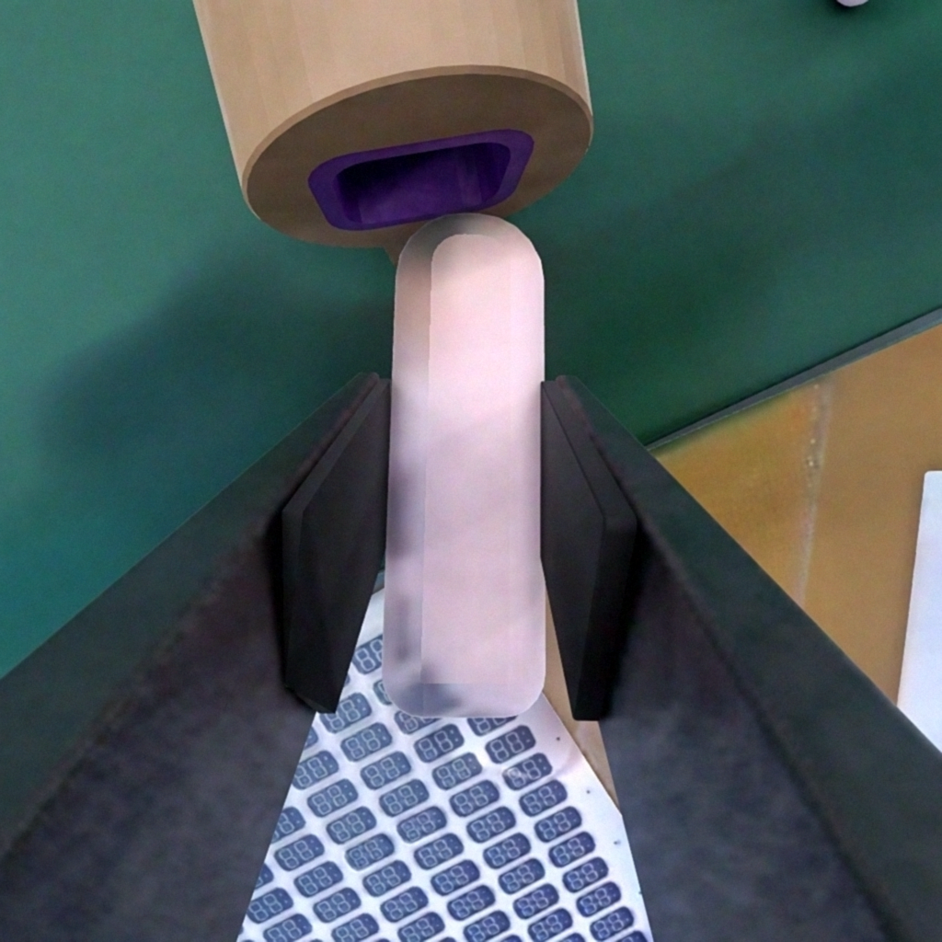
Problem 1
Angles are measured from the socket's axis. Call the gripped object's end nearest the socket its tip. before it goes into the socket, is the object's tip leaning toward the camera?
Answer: no
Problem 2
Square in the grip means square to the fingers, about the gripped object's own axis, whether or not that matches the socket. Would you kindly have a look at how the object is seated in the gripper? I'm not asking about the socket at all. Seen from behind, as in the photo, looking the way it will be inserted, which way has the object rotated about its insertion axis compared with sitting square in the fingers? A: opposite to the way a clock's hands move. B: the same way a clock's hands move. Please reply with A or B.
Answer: B
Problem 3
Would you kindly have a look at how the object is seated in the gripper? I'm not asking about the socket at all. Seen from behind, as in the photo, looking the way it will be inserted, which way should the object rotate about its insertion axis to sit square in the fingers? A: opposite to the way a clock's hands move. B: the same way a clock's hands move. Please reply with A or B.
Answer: A
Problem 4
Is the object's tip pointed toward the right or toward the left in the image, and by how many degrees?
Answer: Toward the right, 11°
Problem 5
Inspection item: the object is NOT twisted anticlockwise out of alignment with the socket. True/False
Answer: False
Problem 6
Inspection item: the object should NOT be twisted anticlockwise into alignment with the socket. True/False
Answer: True
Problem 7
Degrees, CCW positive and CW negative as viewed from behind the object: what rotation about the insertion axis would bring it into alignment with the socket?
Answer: -2°
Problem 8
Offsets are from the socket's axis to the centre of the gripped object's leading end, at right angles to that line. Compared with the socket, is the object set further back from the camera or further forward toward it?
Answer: Further back
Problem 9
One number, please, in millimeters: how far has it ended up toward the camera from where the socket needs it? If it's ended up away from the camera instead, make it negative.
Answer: -16.9 mm
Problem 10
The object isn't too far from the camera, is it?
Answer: Yes, it is.
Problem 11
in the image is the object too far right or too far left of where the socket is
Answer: too far right
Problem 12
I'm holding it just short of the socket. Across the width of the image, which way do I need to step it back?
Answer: To the left.
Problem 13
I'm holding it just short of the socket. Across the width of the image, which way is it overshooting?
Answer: To the right.
